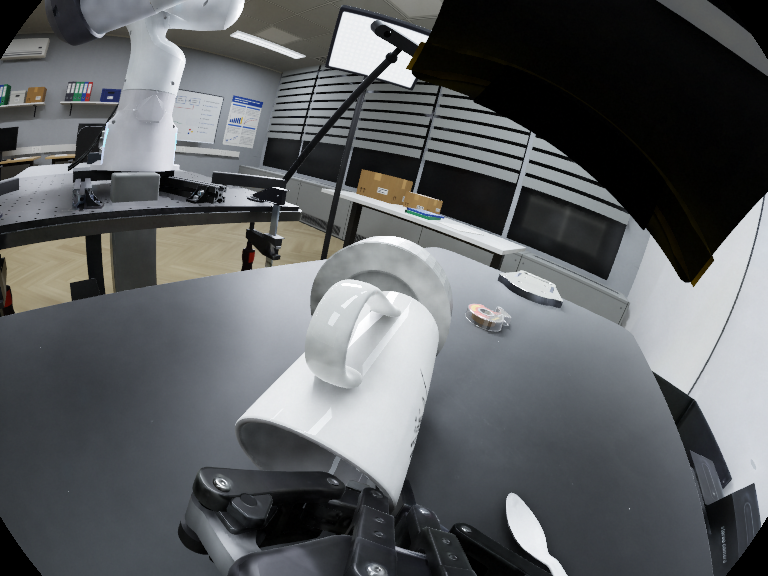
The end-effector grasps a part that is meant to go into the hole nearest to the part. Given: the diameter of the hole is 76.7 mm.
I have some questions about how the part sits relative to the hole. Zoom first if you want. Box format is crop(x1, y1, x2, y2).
crop(280, 190, 610, 520)
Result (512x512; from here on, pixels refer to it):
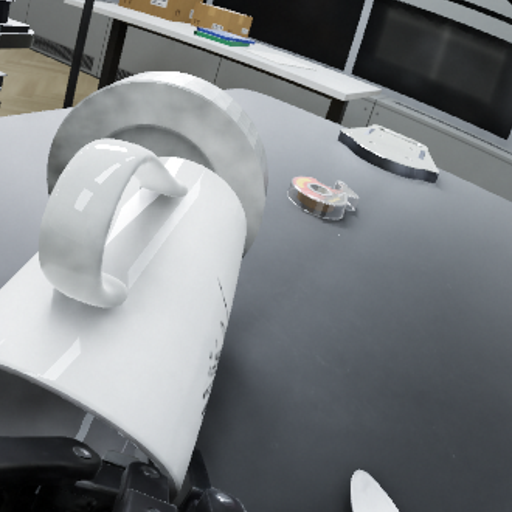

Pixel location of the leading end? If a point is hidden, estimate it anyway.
(176, 219)

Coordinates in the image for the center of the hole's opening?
(148, 194)

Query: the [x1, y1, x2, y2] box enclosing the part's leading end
[111, 156, 246, 274]

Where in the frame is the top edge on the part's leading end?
(172, 155)

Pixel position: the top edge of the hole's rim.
(148, 123)

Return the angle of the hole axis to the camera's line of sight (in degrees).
27 degrees

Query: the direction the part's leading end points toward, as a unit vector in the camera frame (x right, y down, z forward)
[0.34, -0.44, 0.83]

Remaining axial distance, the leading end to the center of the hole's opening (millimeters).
21.1 mm

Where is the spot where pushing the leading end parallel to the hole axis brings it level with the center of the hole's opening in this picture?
(185, 202)

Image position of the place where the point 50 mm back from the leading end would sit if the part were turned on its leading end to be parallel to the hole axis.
(146, 271)

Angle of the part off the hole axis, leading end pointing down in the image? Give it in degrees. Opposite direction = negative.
-11

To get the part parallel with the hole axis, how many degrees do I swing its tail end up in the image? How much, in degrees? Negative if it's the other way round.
11

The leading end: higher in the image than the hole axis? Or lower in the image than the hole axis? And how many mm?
Lower, 2.5 mm

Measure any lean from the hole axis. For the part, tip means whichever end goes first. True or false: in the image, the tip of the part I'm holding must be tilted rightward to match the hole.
False
